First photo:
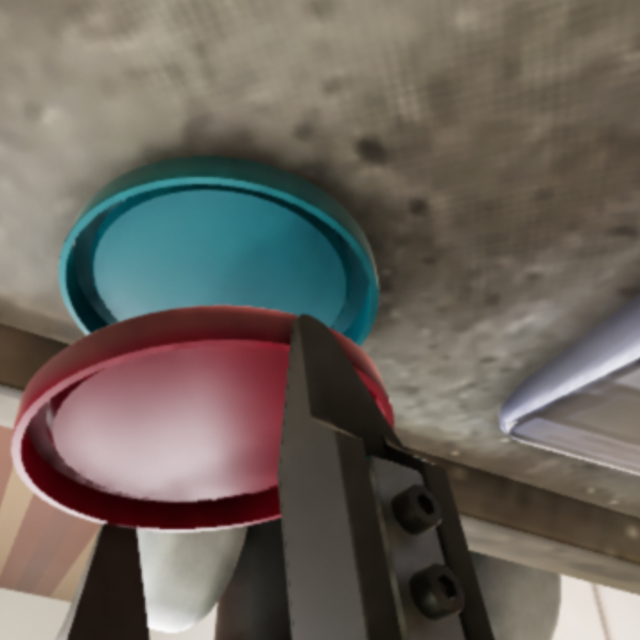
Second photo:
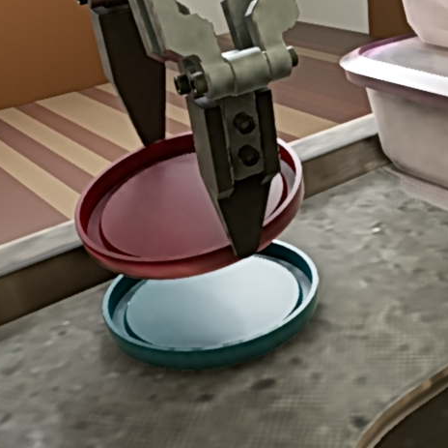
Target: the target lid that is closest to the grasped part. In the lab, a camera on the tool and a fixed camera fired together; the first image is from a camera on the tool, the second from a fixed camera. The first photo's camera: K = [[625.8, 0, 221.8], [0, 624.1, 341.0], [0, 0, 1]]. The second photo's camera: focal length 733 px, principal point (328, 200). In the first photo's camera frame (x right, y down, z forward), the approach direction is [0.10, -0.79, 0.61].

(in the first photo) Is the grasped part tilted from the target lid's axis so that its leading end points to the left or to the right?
left
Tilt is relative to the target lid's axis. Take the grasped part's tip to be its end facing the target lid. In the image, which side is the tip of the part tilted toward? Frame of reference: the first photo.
Left
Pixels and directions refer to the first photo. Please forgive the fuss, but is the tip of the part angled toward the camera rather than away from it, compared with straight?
No
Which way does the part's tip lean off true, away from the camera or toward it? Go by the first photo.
Away
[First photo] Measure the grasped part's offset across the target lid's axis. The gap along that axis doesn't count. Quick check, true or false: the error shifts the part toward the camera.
False
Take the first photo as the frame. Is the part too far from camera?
Yes
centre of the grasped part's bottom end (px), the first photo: (204, 422)
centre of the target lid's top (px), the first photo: (216, 306)
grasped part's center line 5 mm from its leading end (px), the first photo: (205, 441)
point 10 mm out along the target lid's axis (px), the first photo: (212, 336)
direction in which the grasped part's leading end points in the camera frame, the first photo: [-0.09, -0.78, 0.62]
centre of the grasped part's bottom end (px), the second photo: (194, 206)
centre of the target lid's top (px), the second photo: (211, 285)
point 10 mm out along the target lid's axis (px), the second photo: (208, 262)
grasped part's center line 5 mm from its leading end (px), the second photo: (191, 195)
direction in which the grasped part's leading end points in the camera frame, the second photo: [0.14, 0.81, 0.57]
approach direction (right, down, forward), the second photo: [0.07, 0.90, 0.42]
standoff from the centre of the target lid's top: 33.5 mm
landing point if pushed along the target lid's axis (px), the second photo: (207, 285)
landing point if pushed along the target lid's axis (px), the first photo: (219, 310)
